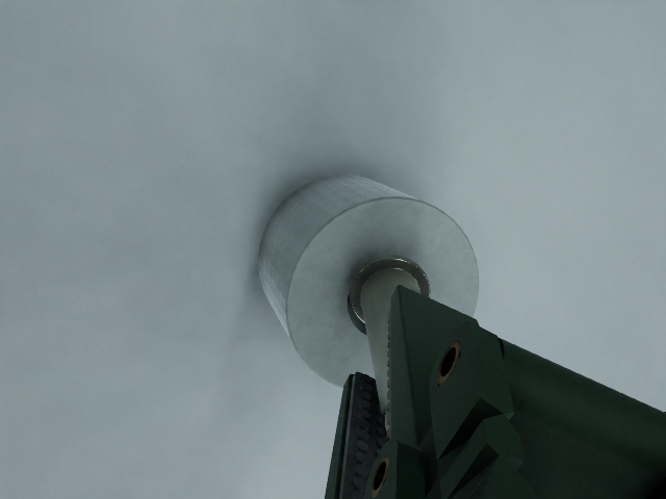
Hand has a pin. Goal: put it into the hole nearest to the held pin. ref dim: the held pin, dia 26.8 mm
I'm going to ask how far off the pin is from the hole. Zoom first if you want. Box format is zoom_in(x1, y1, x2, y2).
zoom_in(250, 180, 470, 400)
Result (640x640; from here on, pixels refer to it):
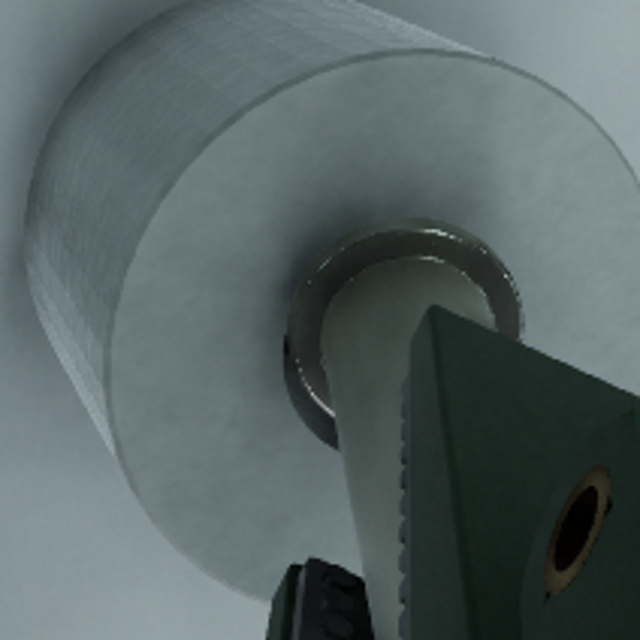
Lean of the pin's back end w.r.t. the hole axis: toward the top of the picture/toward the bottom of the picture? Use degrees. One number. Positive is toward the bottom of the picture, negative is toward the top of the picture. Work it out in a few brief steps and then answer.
Leading end at (403, 321)
10 mm back along its center line: (414, 363)
If it were straight, that would be at (436, 350)
The difference has a component of 11.5 px toward the bottom of the picture
At about 8.61 px/mm, that's 11.5 / 8.61 = 1.3 mm
Its back end leans asin(1.3 / 10) = 7° that way, so its leading end points toward the top of the picture
So: 7
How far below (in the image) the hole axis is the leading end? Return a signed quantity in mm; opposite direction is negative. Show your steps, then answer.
Leading end at (403, 321), hole at (399, 346)
Gap along the axis ≈ 5.8 mm
Pushed straight in, it lands at (384, 306)
Its miss has a component of 41.5 px toward the top of the picture
Scale that way ≈ 7.99 px/mm
Offset = 41.5 / 7.99 = 5.2 mm
So: -5.2
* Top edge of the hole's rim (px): (402, 229)
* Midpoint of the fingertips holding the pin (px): (461, 525)
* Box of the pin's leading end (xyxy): [287, 215, 518, 423]
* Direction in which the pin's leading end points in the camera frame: [-0.04, -0.39, 0.92]
